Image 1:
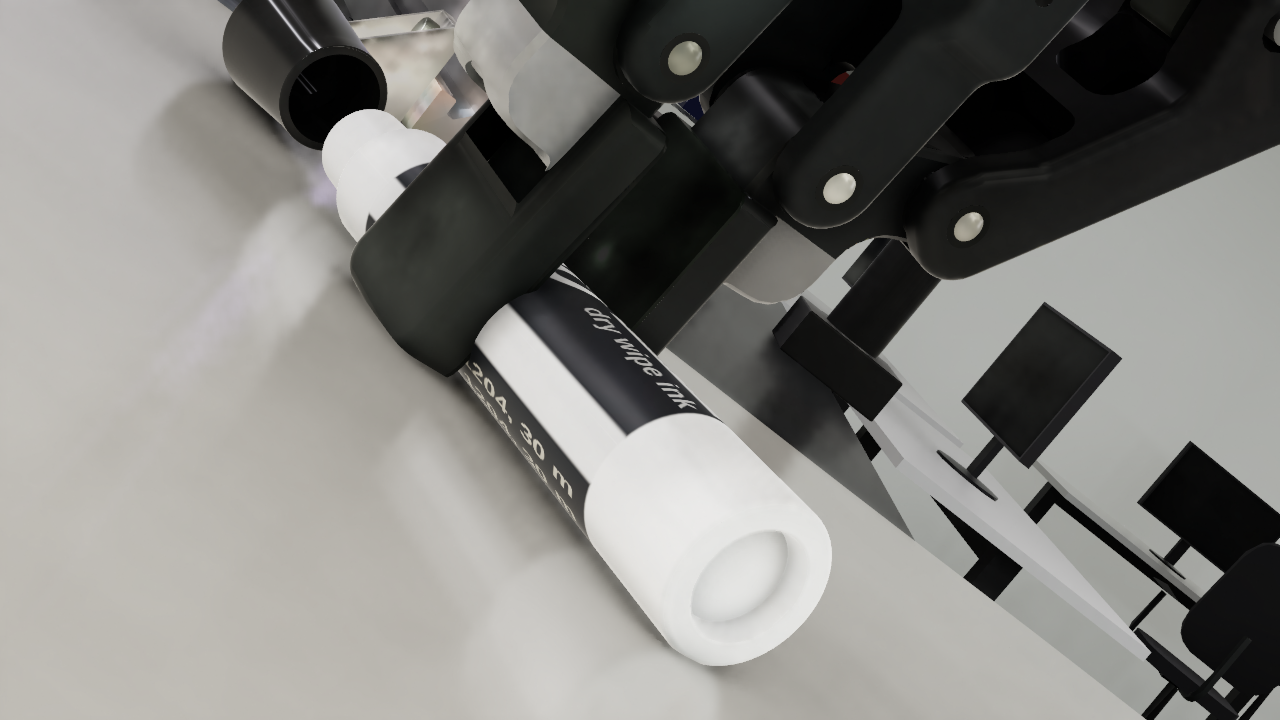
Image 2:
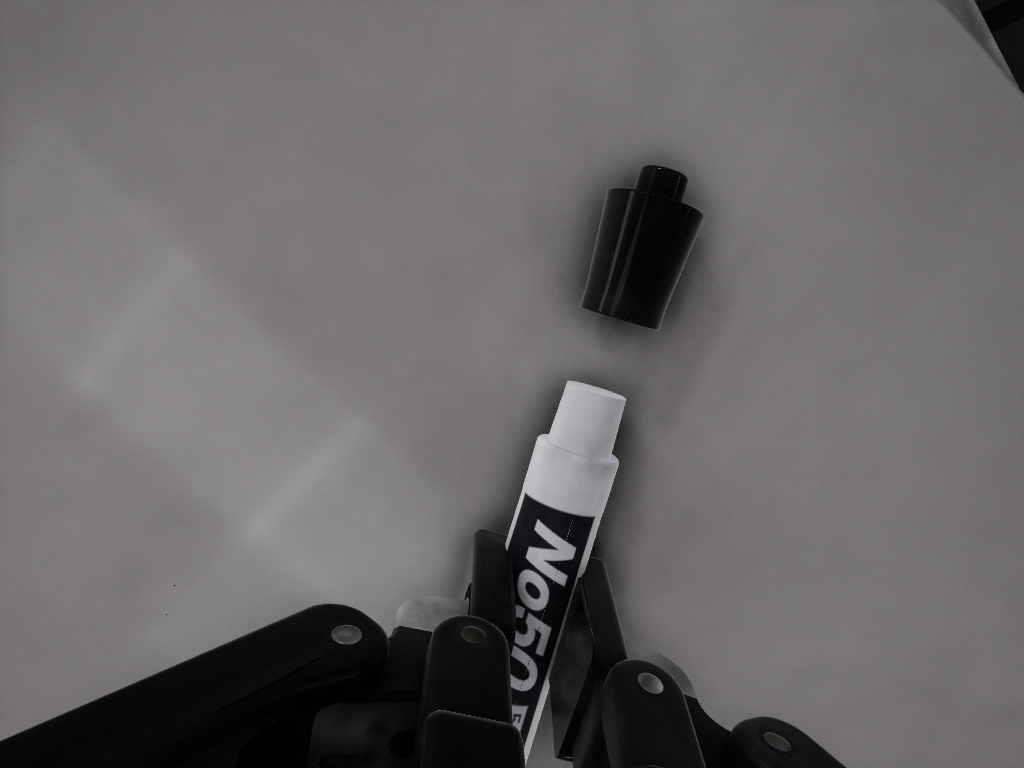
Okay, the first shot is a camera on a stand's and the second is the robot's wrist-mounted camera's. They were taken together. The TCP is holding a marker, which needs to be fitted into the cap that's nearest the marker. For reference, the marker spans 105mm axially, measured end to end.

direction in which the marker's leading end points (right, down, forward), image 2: [0.28, -0.95, -0.13]
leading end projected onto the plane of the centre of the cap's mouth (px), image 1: (329, 109)
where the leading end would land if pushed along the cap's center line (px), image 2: (619, 319)
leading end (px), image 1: (365, 151)
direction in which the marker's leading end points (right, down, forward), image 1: [-0.45, -0.47, 0.76]
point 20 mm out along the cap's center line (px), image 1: (384, 157)
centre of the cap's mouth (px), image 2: (618, 319)
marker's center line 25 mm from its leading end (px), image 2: (560, 508)
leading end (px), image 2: (596, 390)
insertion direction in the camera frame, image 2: [0.28, -0.95, -0.13]

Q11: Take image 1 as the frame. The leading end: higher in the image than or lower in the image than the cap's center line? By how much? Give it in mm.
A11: 1.4 mm lower

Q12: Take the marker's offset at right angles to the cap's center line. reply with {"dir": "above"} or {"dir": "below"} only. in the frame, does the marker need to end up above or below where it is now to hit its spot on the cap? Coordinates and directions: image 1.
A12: {"dir": "above"}

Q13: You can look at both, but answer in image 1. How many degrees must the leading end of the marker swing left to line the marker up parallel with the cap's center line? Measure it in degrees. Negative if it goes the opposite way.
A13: 0

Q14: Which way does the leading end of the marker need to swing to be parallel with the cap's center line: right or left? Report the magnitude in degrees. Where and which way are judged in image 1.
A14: 0°

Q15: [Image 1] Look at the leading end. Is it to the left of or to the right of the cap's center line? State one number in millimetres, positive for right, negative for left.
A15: -0.8
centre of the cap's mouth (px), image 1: (334, 99)
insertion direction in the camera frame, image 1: [-0.44, -0.47, 0.76]
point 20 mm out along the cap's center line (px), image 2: (587, 417)
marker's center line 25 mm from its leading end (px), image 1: (434, 230)
